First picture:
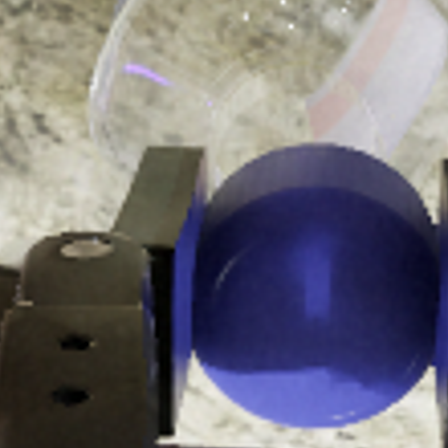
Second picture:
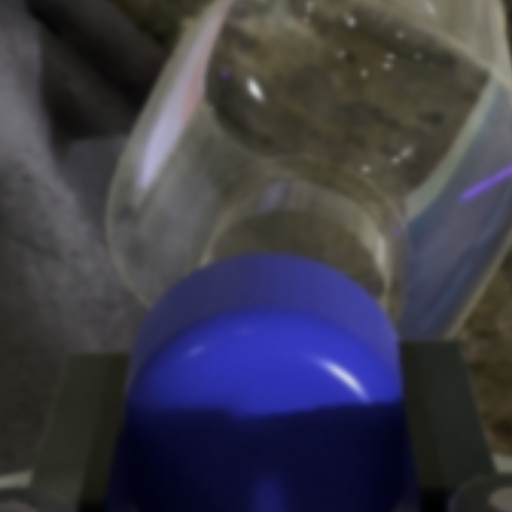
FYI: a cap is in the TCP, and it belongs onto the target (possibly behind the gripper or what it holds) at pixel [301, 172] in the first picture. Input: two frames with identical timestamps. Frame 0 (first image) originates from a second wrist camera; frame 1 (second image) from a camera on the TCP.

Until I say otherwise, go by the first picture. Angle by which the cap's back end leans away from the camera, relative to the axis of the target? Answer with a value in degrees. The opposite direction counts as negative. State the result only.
-1
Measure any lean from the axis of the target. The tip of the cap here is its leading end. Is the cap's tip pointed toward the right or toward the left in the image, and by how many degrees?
Toward the right, 5°
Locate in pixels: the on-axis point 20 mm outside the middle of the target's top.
(310, 219)
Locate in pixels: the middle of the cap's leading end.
(316, 260)
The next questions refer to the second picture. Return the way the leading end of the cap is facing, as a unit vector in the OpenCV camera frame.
[0.04, -0.34, 0.94]
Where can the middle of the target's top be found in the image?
(289, 302)
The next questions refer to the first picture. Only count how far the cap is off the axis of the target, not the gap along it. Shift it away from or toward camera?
Toward
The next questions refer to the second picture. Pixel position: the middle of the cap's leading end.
(266, 383)
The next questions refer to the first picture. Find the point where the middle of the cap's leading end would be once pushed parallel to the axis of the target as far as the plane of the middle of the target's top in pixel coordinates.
(301, 183)
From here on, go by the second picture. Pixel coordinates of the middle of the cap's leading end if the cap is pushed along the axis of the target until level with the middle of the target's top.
(288, 290)
